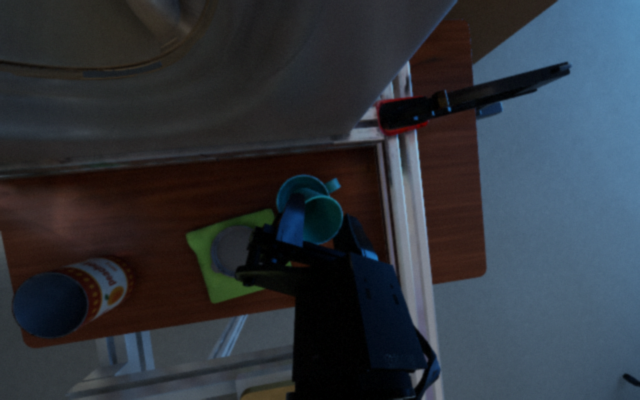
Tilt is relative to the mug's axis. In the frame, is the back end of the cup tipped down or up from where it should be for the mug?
down
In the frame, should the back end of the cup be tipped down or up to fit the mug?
up
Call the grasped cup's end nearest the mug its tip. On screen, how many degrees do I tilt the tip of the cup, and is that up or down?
14.9°, down
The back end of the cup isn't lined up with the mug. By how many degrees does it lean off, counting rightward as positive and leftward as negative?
+13.4°
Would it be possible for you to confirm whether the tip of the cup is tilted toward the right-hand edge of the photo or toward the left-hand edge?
It is tilted toward the left-hand edge.
